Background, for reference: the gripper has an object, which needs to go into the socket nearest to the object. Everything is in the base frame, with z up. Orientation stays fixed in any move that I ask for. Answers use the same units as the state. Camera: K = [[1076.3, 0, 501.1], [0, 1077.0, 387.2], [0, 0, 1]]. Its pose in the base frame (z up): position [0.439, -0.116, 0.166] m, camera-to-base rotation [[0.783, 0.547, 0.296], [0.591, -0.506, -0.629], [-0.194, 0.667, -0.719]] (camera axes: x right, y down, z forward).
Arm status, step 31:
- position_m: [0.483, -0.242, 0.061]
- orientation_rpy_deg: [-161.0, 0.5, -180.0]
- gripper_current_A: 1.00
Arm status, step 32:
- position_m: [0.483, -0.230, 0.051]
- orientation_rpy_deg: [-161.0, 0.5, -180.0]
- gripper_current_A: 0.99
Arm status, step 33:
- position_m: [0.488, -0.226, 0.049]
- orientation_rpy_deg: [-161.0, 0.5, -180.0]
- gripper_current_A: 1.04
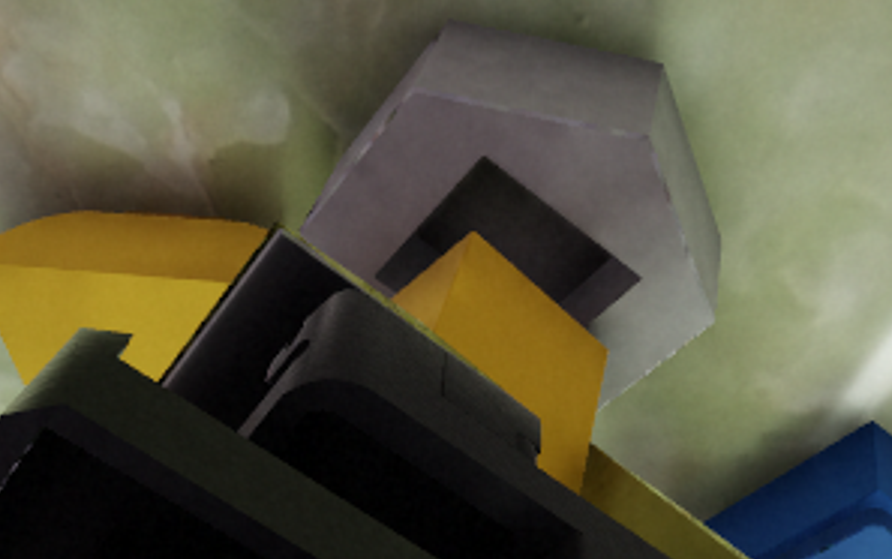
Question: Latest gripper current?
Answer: 1.04 A
